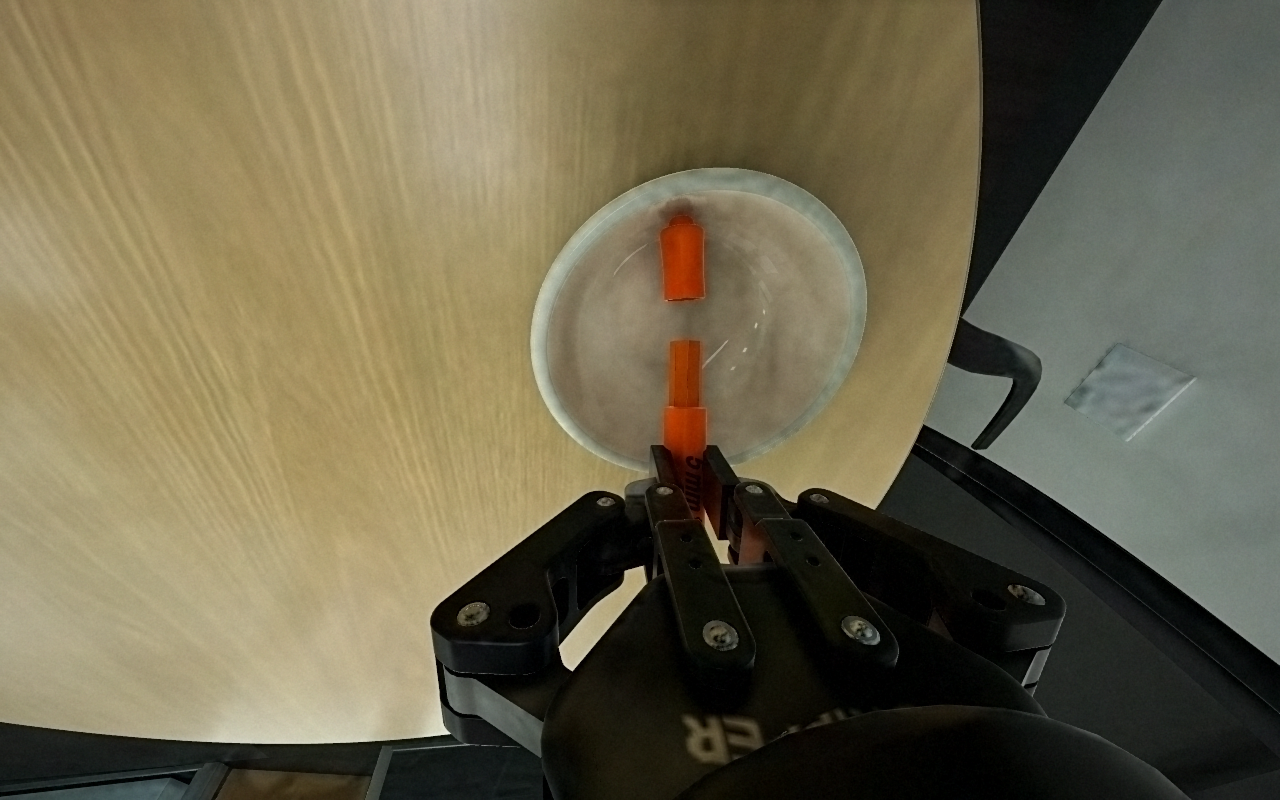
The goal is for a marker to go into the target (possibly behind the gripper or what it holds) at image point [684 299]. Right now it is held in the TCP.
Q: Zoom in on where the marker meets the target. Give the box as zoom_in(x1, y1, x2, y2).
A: zoom_in(590, 260, 780, 450)
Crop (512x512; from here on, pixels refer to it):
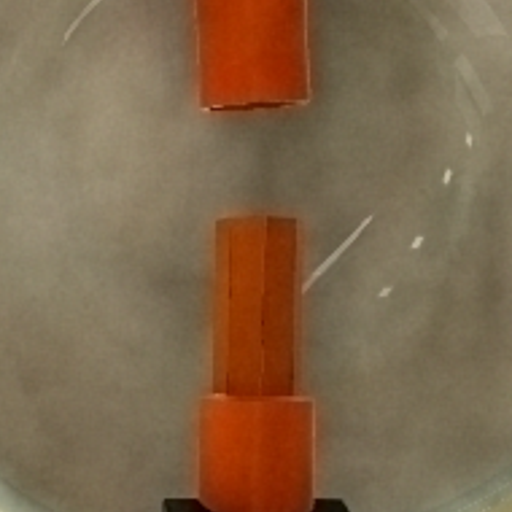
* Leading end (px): (259, 220)
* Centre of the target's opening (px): (254, 106)
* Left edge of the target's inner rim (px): (207, 109)
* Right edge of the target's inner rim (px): (302, 102)
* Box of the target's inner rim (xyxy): [208, 101, 302, 110]
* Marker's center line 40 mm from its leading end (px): (254, 481)
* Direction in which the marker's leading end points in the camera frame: [0.01, -1.00, -0.05]
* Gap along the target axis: 17.7 mm
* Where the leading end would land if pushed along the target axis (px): (254, 101)
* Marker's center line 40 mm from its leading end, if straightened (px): (271, 474)
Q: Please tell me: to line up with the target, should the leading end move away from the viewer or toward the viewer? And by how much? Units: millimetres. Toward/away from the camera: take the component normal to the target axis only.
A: Hard to tell from this view: probably between 6.0 mm toward and 21.0 mm away. I'd look again from closer, or from another side.
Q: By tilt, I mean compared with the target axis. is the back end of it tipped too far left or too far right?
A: left
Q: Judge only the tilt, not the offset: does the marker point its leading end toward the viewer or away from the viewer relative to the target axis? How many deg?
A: Away, 7.7 degrees
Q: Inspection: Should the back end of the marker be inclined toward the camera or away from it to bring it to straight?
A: The back end should be inclined 7.7° away from the camera.
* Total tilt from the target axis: 8.6 degrees
